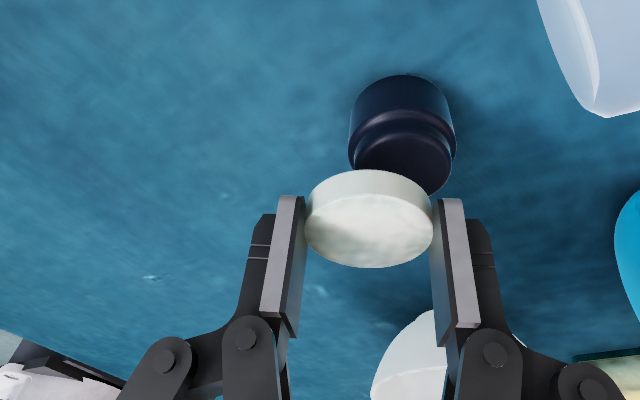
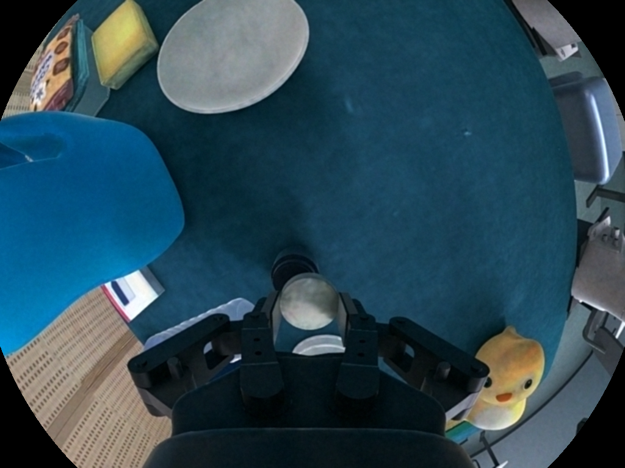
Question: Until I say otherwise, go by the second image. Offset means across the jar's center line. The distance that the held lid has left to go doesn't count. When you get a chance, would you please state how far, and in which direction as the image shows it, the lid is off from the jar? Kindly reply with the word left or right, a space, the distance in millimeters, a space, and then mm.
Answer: right 12.1 mm
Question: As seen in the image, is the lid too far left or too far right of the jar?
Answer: Too far right
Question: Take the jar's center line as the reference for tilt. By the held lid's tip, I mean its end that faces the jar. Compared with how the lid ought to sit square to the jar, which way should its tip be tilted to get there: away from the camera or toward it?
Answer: Toward it
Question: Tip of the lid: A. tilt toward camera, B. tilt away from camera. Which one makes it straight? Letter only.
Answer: A
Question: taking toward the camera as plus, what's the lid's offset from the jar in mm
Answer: -1.1 mm
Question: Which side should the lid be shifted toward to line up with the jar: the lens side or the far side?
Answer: the lens side
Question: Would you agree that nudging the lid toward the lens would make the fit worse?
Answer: No
